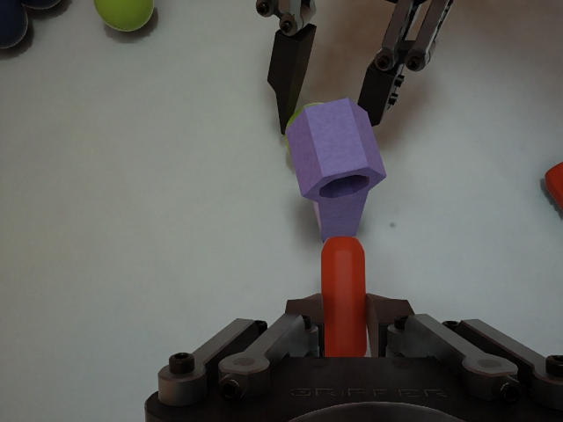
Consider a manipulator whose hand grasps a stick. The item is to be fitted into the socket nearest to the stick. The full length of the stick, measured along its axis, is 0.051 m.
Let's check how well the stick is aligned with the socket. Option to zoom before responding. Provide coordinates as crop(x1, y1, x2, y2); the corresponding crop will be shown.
crop(200, 80, 520, 400)
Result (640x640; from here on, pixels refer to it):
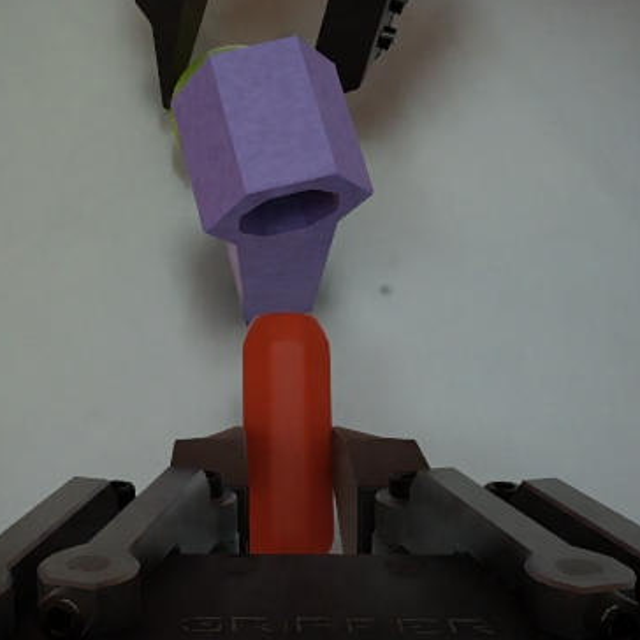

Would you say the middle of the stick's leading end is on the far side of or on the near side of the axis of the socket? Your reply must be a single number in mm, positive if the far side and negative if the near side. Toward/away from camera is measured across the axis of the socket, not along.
12.7

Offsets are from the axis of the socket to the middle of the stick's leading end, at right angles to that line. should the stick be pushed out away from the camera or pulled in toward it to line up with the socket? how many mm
pulled in toward the camera, 12.7 mm

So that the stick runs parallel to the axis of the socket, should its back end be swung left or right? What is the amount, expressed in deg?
Right, 14 degrees

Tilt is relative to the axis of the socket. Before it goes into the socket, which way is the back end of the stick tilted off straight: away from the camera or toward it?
The back end is tilted 7° away from the camera.

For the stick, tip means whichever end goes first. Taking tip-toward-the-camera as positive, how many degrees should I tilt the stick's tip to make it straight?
-7 degrees
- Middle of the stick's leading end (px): (285, 316)
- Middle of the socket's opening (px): (289, 213)
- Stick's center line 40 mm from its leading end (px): (288, 515)
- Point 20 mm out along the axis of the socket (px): (315, 306)
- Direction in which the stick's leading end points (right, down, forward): [0.01, -0.98, 0.20]

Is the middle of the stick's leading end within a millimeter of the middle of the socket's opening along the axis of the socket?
No
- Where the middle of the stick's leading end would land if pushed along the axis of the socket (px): (265, 242)
